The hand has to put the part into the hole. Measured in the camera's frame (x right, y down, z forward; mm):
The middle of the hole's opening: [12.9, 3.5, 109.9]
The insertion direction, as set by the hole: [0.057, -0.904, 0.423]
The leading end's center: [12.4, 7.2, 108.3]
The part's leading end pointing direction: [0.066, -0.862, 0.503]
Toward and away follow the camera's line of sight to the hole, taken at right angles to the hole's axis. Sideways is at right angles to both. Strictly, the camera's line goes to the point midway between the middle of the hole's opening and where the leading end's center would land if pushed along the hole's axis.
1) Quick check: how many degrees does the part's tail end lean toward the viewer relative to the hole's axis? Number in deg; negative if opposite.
5
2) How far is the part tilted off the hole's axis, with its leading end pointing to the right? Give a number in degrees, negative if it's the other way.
0
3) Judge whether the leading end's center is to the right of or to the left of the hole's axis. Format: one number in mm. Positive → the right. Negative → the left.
0
